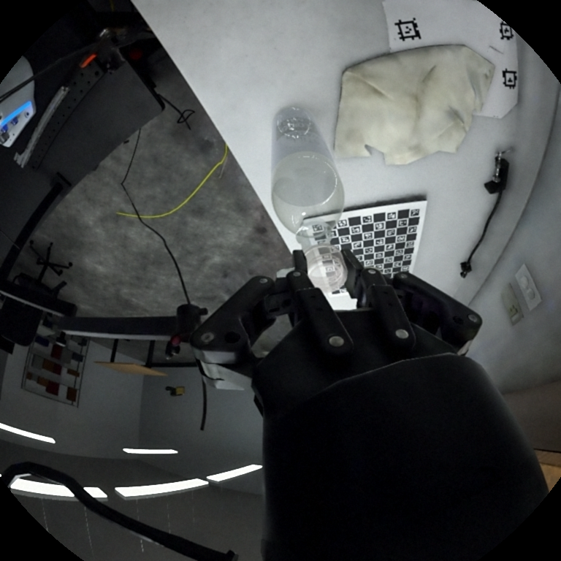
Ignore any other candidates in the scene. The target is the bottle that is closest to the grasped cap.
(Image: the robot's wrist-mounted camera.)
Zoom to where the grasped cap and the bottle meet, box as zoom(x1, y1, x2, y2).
zoom(240, 190, 360, 310)
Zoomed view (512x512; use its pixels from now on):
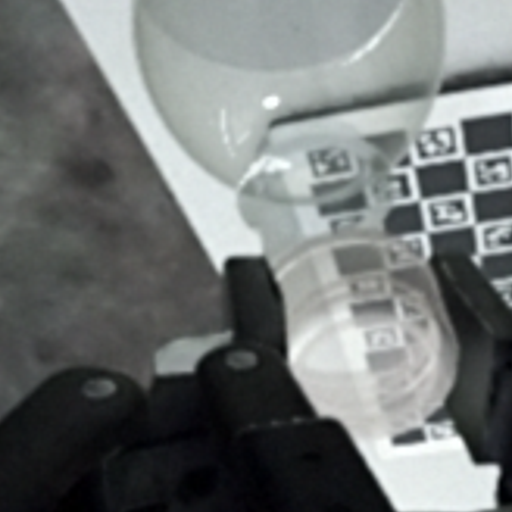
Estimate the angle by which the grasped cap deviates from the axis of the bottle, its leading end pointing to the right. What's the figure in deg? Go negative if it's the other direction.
-4
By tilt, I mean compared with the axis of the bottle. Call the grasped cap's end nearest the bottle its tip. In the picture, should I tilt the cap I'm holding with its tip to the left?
No
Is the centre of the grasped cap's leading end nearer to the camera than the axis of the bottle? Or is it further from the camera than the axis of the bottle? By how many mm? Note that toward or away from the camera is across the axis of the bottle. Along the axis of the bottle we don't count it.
6.2 mm nearer
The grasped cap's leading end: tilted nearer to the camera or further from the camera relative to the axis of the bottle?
further
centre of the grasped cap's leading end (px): [347, 303]
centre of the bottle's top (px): [317, 202]
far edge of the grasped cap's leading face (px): [358, 369]
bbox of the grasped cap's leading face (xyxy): [257, 227, 435, 371]
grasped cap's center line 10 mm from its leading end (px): [357, 340]
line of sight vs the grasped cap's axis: 39°
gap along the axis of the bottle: 29.6 mm
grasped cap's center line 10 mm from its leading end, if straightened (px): [355, 352]
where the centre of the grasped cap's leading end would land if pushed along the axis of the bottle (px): [327, 178]
